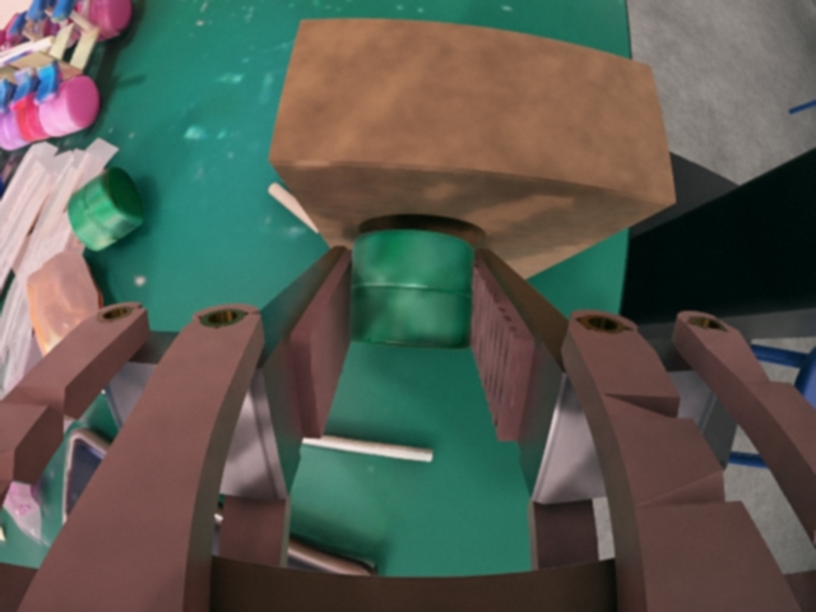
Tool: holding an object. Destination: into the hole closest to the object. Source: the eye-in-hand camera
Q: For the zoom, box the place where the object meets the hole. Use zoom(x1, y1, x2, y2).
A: zoom(310, 190, 540, 420)
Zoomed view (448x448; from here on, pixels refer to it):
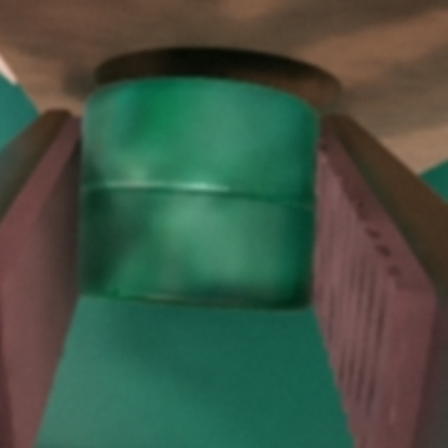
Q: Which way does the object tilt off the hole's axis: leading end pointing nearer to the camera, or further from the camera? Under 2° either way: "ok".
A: ok
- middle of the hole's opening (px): [217, 85]
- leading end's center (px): [202, 105]
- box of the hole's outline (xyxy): [93, 46, 342, 114]
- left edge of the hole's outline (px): [94, 78]
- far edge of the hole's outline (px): [215, 113]
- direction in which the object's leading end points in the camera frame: [0.07, -0.99, 0.08]
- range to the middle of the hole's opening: 10.7 cm
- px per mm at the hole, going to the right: 7.4
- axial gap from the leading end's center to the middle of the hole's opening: 3.0 mm
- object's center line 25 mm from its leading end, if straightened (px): [191, 293]
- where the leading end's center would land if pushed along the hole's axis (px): [203, 84]
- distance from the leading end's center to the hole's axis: 1.9 mm
